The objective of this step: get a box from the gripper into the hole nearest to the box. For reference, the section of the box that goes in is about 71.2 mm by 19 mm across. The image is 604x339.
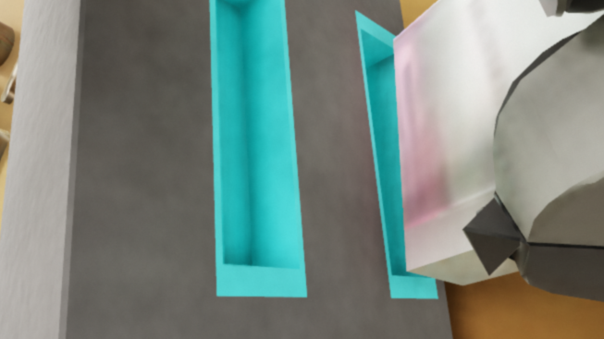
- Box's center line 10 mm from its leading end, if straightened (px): (459, 140)
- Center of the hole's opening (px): (395, 149)

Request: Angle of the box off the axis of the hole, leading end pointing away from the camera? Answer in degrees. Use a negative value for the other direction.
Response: 10.0

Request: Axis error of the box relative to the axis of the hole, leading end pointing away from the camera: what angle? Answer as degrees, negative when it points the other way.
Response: 10.0
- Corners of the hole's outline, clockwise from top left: (360, 28), (398, 51), (432, 278), (391, 275)
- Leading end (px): (425, 152)

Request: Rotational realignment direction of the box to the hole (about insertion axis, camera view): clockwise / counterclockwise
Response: counterclockwise

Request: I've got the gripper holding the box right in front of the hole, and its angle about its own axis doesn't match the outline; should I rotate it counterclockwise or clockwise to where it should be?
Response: Rotate it 10.7° counterclockwise.
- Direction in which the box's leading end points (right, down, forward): [-0.49, 0.34, 0.80]

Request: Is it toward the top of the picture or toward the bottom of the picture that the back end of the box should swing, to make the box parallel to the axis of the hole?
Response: Down
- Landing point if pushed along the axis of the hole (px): (400, 160)
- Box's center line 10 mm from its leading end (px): (454, 136)
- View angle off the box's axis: 54.5°
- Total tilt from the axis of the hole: 13.1°
